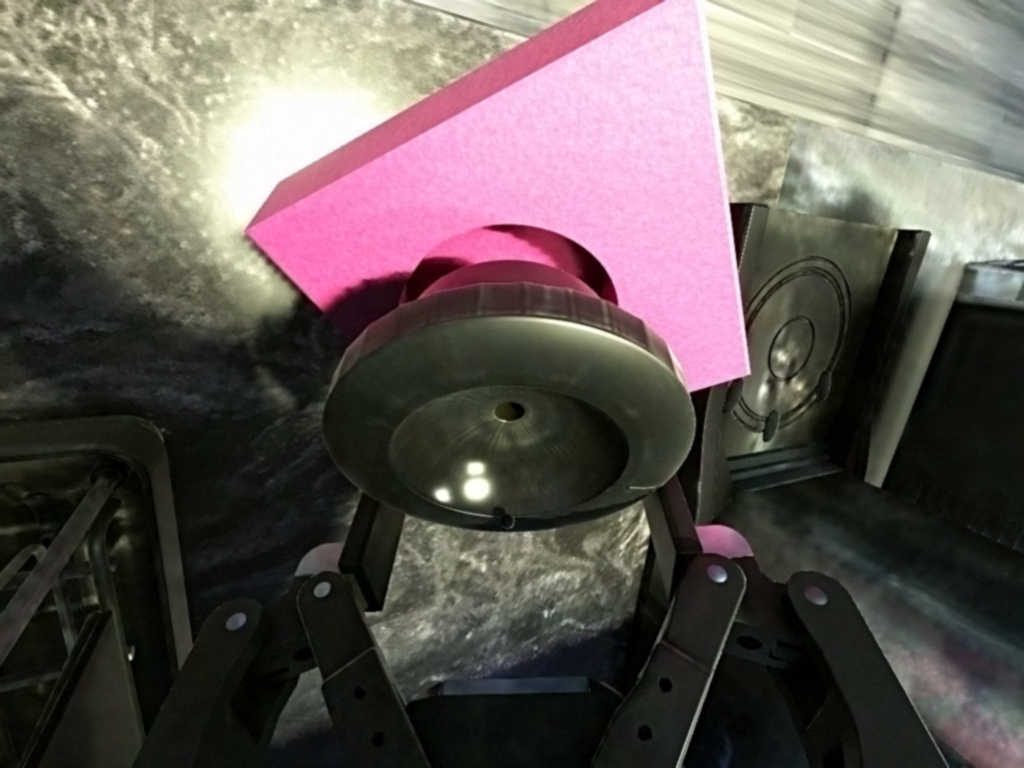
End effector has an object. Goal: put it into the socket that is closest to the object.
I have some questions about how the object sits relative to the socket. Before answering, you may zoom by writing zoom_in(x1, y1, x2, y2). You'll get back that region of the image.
zoom_in(200, 90, 710, 600)
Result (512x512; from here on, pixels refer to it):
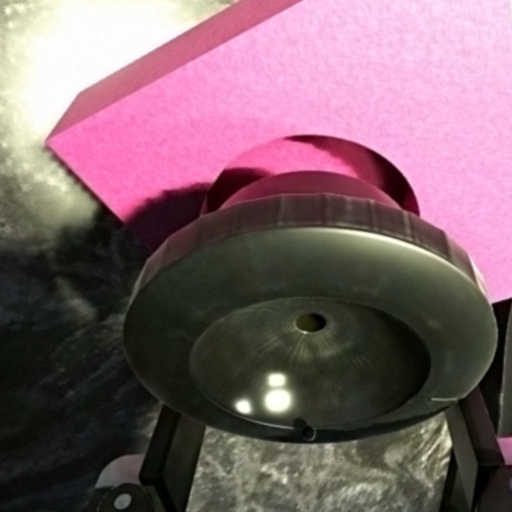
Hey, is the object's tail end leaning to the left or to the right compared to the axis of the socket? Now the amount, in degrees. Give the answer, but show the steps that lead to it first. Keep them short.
Leading end at (310, 258)
30 mm back along its center line: (310, 336)
If it were straight, that would be at (313, 335)
The difference has a component of 2.9 px to the left
At about 3.76 px/mm, that's 2.9 / 3.76 = 0.8 mm
Its tail end leans asin(0.8 / 30) = 2° that way, so its leading end points to the right
Final answer: Left, 2°
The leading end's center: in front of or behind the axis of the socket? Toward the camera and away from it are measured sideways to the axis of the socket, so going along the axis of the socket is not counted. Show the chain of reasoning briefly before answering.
Leading end at (310, 258), socket at (308, 238)
Gap along the axis ≈ 13.3 mm
Pushed straight in, it lands at (309, 231)
Its miss has a component of 7.1 px toward the viewer
Scale that way ≈ 2.34 px/mm
Offset = 7.1 / 2.34 = 3.0 mm
Final answer: In front
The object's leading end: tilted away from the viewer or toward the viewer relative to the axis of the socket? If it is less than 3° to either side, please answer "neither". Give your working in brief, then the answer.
If it were straight, the object would be seen about 43° from end-on
It's seen about 44° from end-on
Its tail end leans 44 - 43 = 1° away from the viewer, so its leading end points toward the viewer
Final answer: neither
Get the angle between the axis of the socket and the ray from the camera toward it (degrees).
40°
